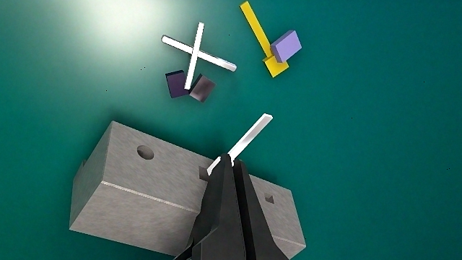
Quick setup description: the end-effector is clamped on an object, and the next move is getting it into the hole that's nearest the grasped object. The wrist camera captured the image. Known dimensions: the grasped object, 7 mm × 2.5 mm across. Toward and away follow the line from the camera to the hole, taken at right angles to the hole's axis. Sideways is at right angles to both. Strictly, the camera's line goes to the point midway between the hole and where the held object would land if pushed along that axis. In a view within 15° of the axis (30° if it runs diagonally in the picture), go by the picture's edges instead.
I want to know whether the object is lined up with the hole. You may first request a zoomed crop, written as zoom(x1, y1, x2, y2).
zoom(180, 100, 290, 210)
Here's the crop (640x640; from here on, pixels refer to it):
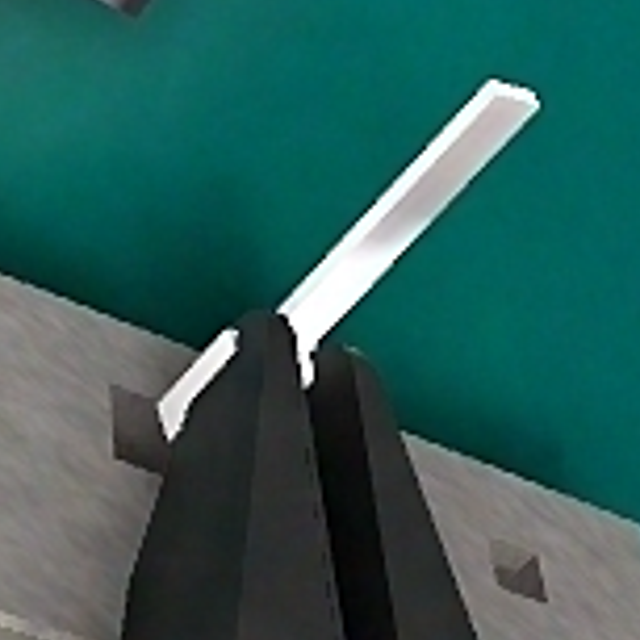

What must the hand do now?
Twist the object 13.9 degrees clockwise, as seen from its rear end. Then guide it straight in.

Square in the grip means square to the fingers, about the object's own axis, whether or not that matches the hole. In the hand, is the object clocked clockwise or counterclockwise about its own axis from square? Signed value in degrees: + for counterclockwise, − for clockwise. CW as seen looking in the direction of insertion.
+13.0
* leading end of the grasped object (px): (212, 431)
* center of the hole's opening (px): (188, 448)
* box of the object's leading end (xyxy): [157, 405, 267, 456]
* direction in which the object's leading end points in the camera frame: [-0.57, 0.64, 0.51]
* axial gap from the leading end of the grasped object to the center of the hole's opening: 1.8 mm
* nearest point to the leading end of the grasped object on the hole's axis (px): (206, 429)
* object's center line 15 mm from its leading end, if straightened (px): (366, 263)
